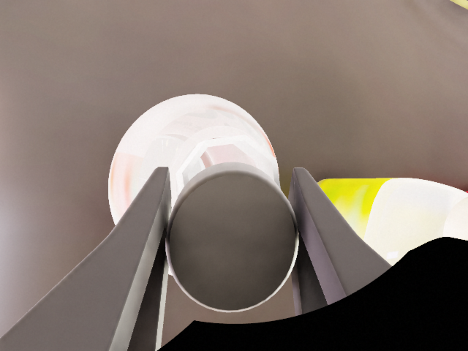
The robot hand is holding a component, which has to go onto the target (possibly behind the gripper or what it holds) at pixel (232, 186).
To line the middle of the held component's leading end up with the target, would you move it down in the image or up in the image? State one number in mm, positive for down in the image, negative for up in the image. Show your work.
Leading end at [230, 227], target at [232, 186]
Gap along the axis ≈ 5.1 mm
Pushed straight on, it lands at [225, 225]
Its miss has a component of 39.7 px down in the image
Scale that way ≈ 3.85 px/mm
Offset = 39.7 / 3.85 = 10.3 mm
So: -10.3
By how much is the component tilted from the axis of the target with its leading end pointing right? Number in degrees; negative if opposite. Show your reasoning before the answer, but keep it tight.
Leading end at [230, 227]
10 mm back along its center line: [231, 237]
If it were straight, that would be at [240, 231]
The difference has a component of 8.2 px left
At about 4.22 px/mm, that's 8.2 / 4.22 = 1.9 mm
Its rear end leans asin(1.9 / 10) = 11° that way, so its leading end points right
So: 11
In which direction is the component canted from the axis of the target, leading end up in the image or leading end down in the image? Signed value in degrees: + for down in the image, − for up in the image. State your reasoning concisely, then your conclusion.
Leading end at [230, 227]
10 mm back along its center line: [231, 237]
If it were straight, that would be at [240, 231]
The difference has a component of 6.1 px down in the image
At about 4.34 px/mm, that's 6.1 / 4.34 = 1.4 mm
Its rear end leans asin(1.4 / 10) = 8° that way, so its leading end points up in the image
So: -8
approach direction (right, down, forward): [-0.23, 0.01, 0.97]
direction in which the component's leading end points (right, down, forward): [-0.04, -0.13, 0.99]
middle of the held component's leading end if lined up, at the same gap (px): [237, 186]
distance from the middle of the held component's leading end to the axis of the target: 10.5 mm
